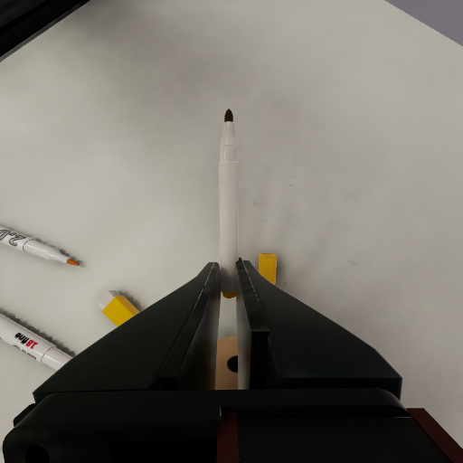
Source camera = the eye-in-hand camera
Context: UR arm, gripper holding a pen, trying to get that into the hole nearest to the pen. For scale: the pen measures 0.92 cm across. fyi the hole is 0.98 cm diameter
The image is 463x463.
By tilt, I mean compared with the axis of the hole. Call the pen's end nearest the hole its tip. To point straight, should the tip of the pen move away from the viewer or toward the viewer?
toward

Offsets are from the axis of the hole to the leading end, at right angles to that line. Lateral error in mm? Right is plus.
-3.6 mm

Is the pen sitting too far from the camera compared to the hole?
Yes

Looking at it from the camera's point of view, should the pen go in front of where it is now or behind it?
front
